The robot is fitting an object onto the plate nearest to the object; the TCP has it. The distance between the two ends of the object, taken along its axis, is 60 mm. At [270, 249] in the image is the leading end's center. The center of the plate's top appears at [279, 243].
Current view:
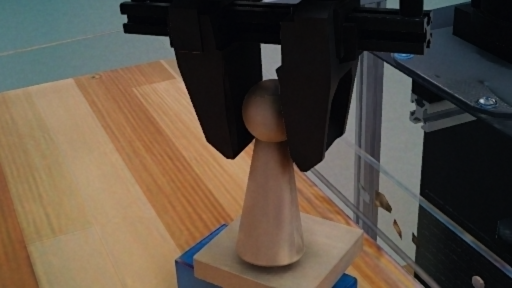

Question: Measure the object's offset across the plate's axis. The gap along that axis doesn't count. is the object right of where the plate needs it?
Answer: no
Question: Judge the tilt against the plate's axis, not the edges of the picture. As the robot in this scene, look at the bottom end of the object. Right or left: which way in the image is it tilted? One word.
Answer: left
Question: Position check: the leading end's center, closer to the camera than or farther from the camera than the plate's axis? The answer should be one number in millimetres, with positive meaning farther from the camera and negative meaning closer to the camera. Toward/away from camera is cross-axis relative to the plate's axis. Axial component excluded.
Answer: -7
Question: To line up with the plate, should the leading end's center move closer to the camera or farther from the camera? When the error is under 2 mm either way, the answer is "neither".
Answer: Farther
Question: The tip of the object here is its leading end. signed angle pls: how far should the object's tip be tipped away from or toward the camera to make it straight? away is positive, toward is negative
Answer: +6.9°
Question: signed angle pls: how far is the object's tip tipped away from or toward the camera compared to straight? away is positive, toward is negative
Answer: -6.9°
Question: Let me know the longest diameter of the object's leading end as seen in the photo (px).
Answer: 70 px
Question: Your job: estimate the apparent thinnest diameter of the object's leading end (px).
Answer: 34 px
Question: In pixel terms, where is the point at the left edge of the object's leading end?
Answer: [235, 249]
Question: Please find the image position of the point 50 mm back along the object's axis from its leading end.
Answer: [273, 111]
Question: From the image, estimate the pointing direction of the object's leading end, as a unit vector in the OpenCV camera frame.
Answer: [-0.01, 0.93, 0.36]
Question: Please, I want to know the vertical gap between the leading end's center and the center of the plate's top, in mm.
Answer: 3 mm
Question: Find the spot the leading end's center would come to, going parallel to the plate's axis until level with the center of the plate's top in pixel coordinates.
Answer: [270, 256]
